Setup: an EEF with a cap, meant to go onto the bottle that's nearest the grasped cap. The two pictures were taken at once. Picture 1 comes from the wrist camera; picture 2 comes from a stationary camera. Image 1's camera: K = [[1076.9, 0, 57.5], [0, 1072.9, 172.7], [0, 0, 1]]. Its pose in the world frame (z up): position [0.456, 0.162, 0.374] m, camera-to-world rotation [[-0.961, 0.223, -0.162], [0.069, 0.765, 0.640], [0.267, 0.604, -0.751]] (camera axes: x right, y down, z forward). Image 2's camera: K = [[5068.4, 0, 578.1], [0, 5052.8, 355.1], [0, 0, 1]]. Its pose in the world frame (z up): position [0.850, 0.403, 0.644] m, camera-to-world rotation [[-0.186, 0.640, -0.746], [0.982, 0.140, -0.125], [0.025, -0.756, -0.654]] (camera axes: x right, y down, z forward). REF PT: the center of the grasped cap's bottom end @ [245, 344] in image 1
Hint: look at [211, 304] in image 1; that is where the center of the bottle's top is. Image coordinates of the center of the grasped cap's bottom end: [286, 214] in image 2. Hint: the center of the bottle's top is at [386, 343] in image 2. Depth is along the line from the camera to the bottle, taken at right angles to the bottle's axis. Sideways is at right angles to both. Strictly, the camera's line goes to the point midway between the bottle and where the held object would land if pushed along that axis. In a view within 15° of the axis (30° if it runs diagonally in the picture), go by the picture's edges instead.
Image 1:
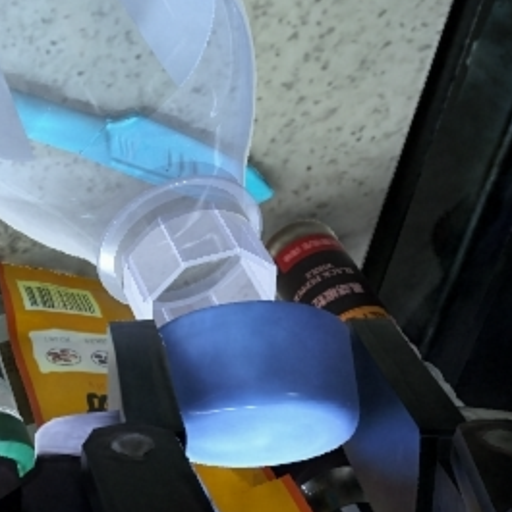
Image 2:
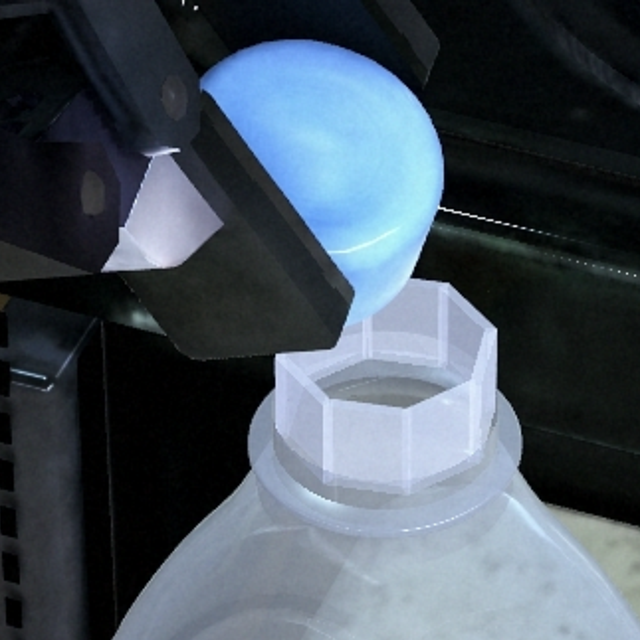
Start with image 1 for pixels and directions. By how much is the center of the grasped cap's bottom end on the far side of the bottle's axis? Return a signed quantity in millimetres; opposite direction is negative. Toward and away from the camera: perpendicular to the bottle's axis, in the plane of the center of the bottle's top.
-11.4

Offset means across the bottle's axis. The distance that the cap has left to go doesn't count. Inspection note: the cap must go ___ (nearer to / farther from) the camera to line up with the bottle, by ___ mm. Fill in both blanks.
Farther from, 11.4 mm

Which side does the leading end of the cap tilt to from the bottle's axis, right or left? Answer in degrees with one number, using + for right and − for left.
20

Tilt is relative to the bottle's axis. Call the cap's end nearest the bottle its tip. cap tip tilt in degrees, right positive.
20

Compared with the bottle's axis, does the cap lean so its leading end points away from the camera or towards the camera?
towards
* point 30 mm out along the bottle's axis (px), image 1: [282, 435]
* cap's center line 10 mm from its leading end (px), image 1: [253, 404]
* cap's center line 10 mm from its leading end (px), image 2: [305, 170]
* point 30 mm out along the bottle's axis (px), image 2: [386, 146]
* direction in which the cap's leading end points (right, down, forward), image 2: [-0.26, 0.49, 0.83]
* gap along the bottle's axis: 19.6 mm
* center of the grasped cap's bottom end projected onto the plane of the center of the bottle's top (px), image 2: [288, 341]
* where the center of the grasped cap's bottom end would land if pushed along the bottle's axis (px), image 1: [200, 262]

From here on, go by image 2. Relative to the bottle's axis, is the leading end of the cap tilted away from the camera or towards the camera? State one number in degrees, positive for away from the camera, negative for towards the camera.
19

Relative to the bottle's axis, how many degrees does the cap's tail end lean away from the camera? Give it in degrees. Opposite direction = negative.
-19
